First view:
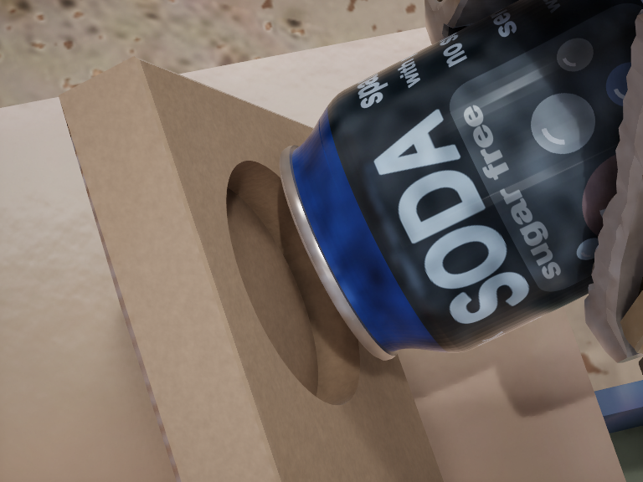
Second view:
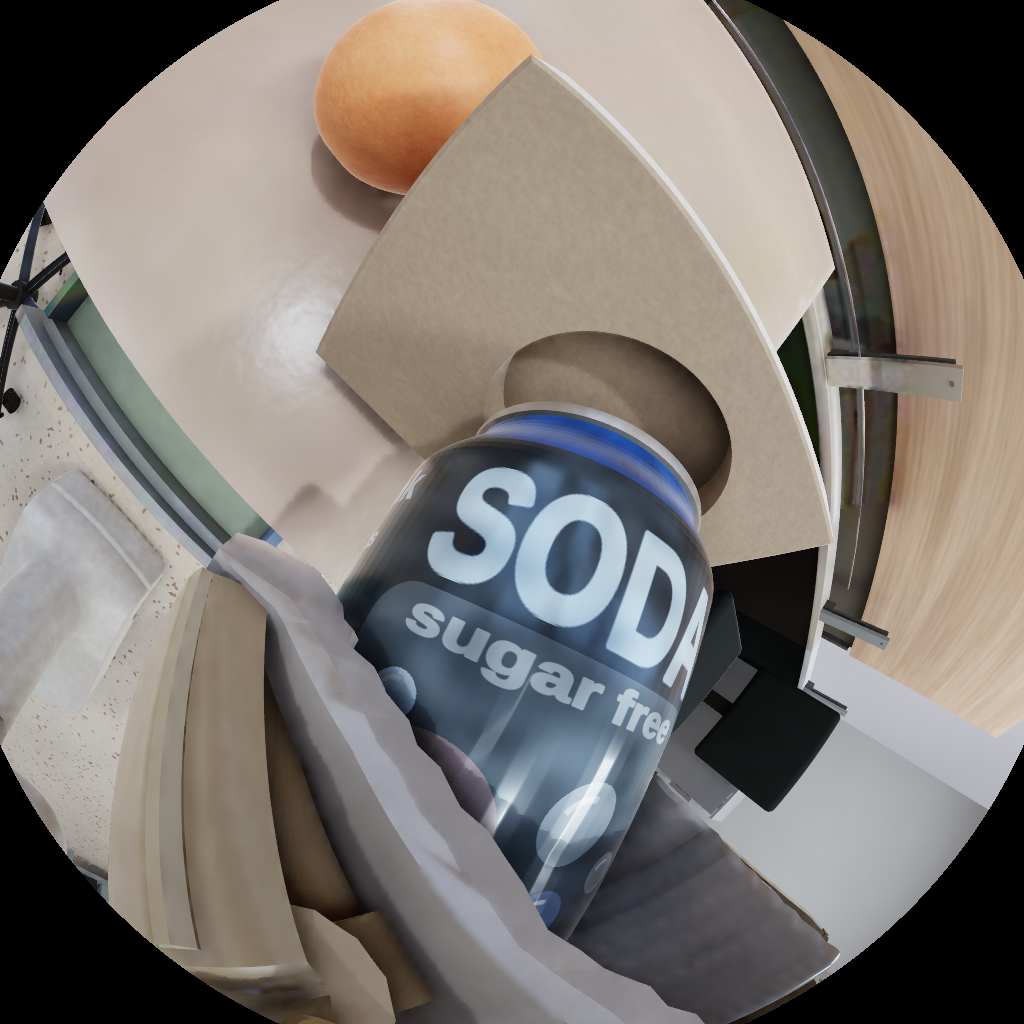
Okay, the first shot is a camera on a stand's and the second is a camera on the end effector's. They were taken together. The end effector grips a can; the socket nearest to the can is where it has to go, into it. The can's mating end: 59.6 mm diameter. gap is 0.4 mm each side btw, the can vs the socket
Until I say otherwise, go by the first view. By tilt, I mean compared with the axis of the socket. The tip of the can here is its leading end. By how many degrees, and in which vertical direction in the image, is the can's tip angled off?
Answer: 3° down
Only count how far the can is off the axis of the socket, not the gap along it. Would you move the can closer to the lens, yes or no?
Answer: Yes
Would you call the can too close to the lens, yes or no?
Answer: No
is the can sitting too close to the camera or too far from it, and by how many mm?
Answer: too far from the camera, 4.8 mm
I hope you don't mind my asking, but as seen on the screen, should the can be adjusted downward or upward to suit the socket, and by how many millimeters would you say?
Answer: Downward, 2.1 mm
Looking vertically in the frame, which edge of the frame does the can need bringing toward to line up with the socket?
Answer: The bottom edge
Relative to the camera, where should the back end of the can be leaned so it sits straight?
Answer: Toward the camera
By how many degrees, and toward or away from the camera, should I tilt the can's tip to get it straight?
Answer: 7 degrees, away from the camera.
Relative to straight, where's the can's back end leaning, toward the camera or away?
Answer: It's leaning away from the camera.
